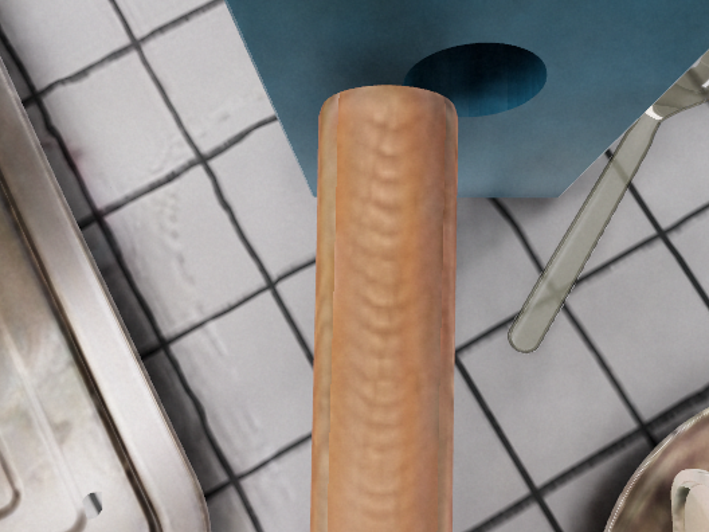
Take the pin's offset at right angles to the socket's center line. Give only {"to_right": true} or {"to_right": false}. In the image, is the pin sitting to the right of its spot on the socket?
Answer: {"to_right": false}
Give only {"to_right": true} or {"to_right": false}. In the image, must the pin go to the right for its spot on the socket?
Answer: {"to_right": true}
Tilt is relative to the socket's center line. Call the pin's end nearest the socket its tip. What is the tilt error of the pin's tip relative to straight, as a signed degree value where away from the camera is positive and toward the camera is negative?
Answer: -8°
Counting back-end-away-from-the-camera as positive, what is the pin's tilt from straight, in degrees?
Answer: 8 degrees
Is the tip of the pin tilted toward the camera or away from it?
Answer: toward
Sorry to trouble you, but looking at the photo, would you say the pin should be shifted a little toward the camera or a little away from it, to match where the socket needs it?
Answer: away
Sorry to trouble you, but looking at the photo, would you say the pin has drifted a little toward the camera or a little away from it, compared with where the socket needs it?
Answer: toward
